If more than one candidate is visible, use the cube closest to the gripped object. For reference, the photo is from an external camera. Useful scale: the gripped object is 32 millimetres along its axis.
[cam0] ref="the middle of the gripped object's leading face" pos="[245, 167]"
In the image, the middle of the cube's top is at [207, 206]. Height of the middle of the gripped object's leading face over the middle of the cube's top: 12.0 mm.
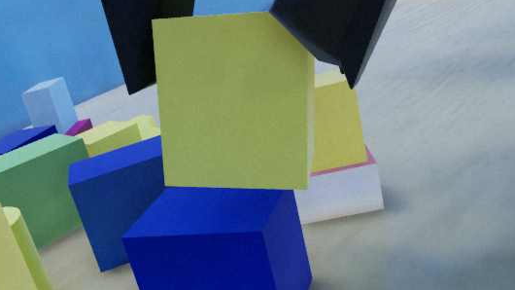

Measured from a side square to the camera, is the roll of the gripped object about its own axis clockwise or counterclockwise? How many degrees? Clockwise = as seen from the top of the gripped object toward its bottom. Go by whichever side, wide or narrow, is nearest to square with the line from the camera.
clockwise, 9.3°
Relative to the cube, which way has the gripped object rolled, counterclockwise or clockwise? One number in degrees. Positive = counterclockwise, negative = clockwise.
8.7
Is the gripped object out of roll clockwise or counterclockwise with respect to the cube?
counterclockwise
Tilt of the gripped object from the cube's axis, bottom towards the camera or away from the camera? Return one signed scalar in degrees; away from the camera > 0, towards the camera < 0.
-4.0
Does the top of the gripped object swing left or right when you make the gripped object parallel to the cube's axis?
left
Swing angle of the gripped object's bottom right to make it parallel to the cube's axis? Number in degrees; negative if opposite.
12.2
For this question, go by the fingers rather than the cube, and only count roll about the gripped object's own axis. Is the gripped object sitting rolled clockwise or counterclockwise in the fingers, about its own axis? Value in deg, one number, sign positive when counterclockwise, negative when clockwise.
5.7
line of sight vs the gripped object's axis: 74.5°
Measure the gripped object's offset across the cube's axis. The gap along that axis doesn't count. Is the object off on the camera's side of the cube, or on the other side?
the camera's side
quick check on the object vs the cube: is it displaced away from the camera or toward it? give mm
toward the camera, 12.8 mm
